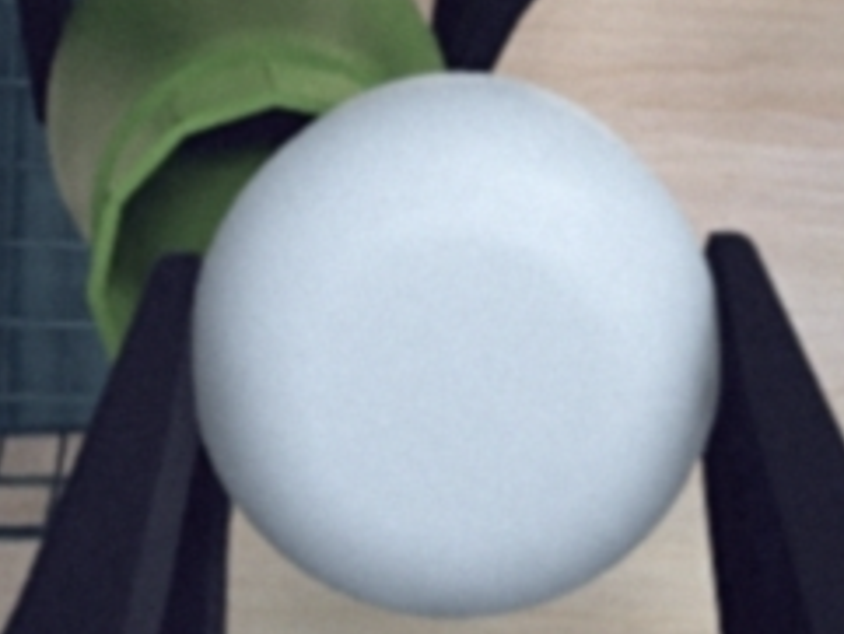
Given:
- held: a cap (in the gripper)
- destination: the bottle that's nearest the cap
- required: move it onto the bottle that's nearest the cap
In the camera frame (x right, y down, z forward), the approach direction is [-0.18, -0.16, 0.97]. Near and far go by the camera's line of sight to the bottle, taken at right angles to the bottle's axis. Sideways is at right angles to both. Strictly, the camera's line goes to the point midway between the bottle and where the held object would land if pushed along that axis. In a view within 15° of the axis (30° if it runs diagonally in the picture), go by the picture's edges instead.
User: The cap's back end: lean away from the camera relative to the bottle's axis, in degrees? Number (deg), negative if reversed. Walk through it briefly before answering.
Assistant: Leading end at (457, 301)
30 mm back along its center line: (457, 388)
If it were straight, that would be at (528, 419)
The difference has a component of 53.5 px towards the camera
At about 12.56 px/mm, that's 53.5 / 12.56 = 4.3 mm
Its back end leans asin(4.3 / 30) = 8° that way, so its leading end points away from the camera
Answer: -8
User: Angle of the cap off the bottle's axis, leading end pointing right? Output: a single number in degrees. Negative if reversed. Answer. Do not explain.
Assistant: 8
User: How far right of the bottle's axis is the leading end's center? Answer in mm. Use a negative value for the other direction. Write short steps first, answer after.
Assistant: Leading end at (457, 301), bottle at (283, 280)
Gap along the axis ≈ 8.9 mm
Pushed straight on, it lands at (442, 275)
Its miss has a component of 148.9 px right
Scale that way ≈ 10.12 px/mm
Offset = 148.9 / 10.12 = 14.7 mm
Answer: 14.7
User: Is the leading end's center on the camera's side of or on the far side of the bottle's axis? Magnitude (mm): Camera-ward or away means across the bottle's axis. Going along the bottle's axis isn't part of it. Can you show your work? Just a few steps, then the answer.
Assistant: Leading end at (457, 301), bottle at (283, 280)
Gap along the axis ≈ 8.9 mm
Pushed straight on, it lands at (442, 275)
Its miss has a component of 55.8 px away from the camera
Scale that way ≈ 9.63 px/mm
Offset = 55.8 / 9.63 = 5.8 mm
Answer: Far side, 5.8 mm
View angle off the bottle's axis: 17°
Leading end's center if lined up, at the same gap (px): (289, 307)
